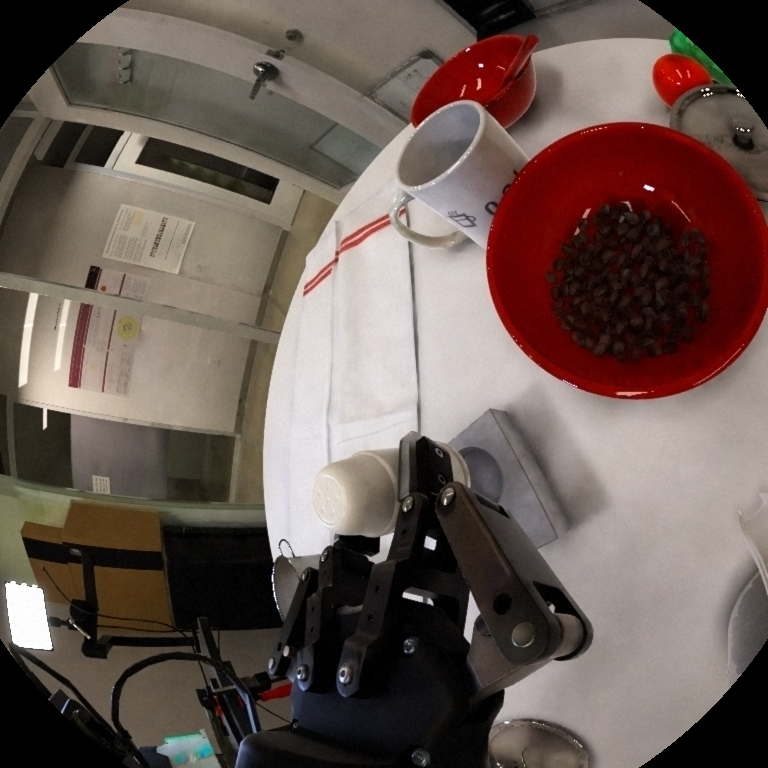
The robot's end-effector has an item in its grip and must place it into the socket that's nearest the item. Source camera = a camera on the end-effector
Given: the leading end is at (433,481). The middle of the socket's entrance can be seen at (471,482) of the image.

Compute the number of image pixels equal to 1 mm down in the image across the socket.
1.5
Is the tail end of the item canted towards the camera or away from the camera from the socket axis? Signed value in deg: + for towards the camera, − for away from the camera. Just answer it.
8
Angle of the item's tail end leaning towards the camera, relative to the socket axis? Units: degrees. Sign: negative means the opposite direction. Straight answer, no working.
8
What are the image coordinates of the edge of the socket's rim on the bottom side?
(474,518)
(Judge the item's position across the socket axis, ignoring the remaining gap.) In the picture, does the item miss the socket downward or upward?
It misses upward in the picture.
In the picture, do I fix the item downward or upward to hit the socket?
Fix it downward in the picture.
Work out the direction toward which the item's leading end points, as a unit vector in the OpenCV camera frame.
[0.67, 0.13, 0.73]
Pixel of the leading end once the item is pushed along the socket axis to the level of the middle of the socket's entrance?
(477,476)
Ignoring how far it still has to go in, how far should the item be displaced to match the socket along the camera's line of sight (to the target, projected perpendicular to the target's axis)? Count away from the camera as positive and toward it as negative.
+5 mm
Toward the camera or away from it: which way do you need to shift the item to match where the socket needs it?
Away
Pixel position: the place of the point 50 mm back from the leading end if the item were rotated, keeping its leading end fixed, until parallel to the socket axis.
(359,487)
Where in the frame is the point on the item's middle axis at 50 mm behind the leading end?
(369,493)
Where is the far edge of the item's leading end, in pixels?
(402,485)
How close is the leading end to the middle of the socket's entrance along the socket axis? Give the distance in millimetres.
43 mm
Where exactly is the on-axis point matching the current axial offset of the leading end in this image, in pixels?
(427,488)
